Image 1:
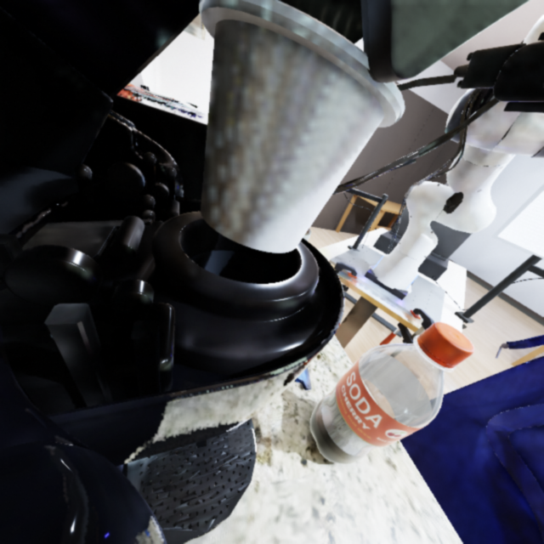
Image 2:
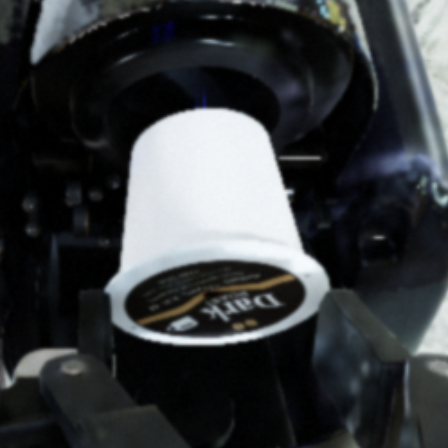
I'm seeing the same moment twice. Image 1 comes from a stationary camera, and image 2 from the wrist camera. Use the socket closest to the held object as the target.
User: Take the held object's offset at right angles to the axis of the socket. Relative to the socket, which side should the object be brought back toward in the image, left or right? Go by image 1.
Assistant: Left

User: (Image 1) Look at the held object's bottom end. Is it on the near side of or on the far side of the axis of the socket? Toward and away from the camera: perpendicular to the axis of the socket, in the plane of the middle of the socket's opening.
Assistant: Near side

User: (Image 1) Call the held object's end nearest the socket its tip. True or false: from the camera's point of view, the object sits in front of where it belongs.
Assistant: True

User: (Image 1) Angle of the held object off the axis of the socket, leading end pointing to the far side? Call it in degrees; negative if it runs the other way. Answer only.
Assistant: -1

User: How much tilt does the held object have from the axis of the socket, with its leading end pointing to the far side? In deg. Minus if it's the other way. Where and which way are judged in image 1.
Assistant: -1
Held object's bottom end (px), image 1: (252, 224)
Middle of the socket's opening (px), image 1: (244, 244)
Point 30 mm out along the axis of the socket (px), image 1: (265, 162)
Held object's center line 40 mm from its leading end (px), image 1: (301, 86)
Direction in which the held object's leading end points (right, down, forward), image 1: [-0.37, 0.77, 0.52]
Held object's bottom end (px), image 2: (199, 154)
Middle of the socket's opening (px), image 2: (189, 123)
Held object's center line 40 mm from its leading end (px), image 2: (213, 291)
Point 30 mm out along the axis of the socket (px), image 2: (195, 223)
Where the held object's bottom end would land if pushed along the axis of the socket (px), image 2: (197, 123)
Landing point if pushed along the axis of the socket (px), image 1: (246, 247)

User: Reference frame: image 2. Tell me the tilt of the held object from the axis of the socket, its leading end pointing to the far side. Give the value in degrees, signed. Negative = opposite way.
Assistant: 5

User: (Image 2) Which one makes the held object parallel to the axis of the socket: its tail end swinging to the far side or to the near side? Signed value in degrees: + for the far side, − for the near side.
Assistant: 5
